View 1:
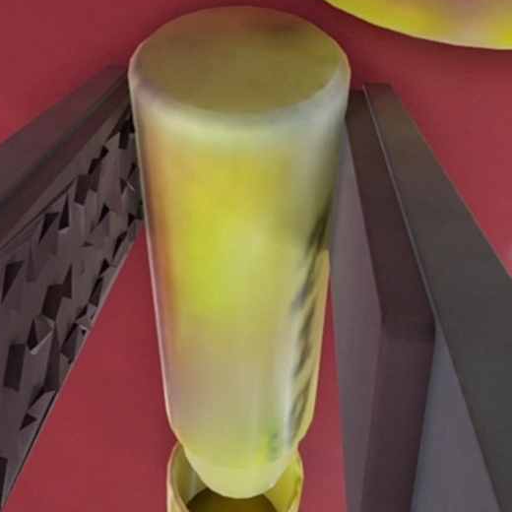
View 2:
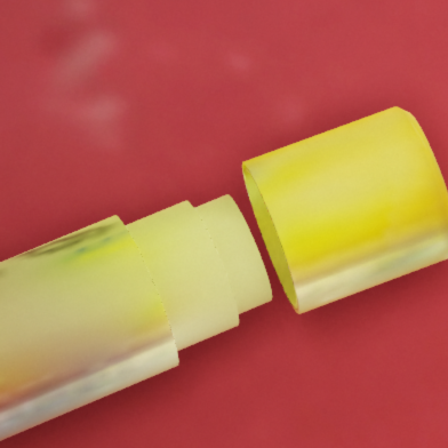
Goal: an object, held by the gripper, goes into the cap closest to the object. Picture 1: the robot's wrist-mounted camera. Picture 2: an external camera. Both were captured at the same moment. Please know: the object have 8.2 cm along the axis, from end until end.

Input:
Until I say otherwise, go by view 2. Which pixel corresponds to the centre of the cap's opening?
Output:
(270, 238)
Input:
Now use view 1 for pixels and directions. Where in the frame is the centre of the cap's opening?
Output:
(235, 471)
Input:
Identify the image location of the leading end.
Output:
(241, 449)
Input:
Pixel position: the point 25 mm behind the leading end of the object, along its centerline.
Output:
(240, 366)
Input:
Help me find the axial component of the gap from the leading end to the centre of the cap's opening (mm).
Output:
3.3
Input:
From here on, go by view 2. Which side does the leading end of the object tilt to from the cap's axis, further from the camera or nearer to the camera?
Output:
further
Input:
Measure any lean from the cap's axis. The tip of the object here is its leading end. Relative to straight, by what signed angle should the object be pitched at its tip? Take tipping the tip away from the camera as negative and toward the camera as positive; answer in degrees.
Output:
+2°
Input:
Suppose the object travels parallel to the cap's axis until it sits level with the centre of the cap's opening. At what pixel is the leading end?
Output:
(269, 239)
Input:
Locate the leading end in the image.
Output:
(249, 247)
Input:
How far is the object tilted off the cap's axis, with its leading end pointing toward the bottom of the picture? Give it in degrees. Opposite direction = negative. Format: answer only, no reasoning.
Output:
-2
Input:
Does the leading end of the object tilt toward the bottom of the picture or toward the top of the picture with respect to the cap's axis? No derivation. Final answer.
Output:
up
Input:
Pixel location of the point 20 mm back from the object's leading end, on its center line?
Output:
(124, 299)
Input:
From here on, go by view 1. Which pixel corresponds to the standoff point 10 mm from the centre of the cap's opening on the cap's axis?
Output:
(238, 440)
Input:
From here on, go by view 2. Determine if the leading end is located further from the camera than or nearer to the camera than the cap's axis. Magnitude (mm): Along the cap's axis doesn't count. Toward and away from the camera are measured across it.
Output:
2.3 mm further
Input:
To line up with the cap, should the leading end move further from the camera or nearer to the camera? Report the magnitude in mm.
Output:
2.3 mm nearer
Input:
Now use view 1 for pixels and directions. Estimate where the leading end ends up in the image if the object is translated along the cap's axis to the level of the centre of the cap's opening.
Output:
(240, 459)
